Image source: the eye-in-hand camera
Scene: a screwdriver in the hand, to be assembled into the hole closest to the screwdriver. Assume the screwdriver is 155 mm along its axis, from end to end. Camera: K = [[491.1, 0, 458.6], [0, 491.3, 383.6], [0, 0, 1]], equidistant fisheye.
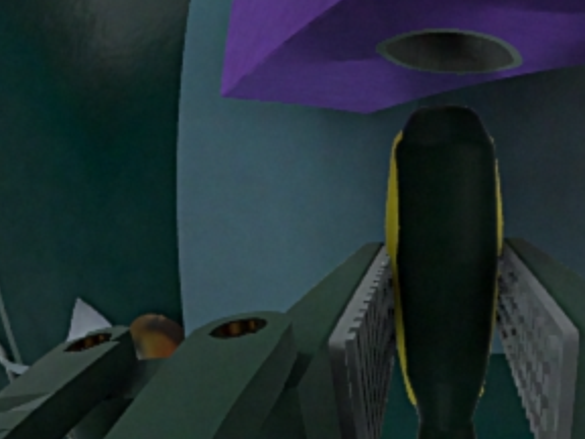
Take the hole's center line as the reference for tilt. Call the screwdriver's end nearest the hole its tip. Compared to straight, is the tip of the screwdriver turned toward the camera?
Yes
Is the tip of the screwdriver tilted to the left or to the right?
The tip is tilted to the left.
